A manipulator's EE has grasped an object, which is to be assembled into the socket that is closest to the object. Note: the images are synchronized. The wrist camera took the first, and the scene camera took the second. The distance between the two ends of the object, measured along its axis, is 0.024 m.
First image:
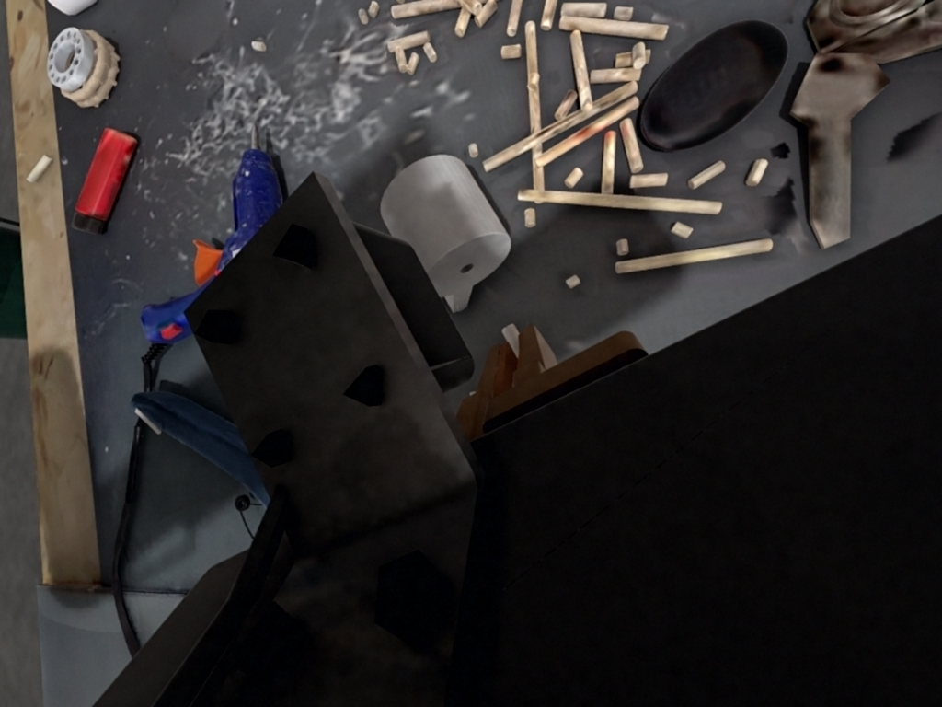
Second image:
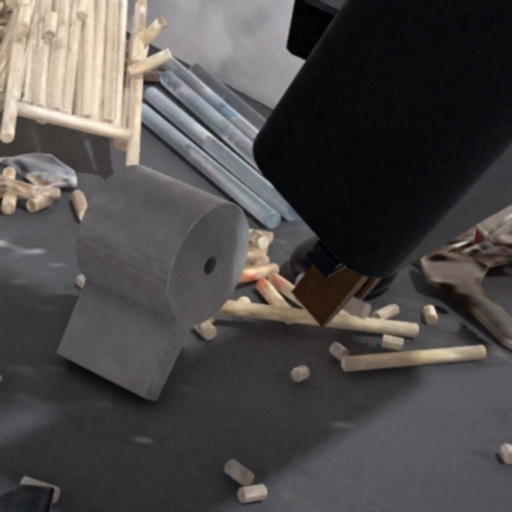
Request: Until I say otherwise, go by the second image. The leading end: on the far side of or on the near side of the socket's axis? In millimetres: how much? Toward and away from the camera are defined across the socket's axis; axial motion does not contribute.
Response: 0 mm
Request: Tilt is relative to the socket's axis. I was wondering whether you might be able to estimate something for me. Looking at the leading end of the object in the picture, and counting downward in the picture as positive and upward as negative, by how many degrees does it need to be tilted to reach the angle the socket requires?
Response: +1.7°
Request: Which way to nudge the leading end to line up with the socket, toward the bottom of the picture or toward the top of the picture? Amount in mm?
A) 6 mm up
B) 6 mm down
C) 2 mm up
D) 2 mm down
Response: B
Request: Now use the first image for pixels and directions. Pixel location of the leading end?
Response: (507, 327)
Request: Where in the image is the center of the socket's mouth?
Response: (467, 268)
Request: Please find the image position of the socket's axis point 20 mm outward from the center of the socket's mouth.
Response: (492, 312)
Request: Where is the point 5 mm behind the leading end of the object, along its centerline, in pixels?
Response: (514, 339)
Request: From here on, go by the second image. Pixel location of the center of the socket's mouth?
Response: (210, 265)
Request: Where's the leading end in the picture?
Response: (299, 280)
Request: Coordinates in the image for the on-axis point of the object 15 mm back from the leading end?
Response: (341, 300)
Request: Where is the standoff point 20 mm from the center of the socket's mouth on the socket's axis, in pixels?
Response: (264, 289)
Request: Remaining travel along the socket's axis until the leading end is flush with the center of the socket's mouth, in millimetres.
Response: 29 mm
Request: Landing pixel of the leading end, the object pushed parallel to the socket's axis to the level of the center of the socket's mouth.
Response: (219, 245)
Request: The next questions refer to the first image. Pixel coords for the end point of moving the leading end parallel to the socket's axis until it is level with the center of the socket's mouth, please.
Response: (468, 259)
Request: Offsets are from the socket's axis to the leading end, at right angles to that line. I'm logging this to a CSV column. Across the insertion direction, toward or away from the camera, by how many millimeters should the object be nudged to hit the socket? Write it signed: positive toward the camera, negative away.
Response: -6
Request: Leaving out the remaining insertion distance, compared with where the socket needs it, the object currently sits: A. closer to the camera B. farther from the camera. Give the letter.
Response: A
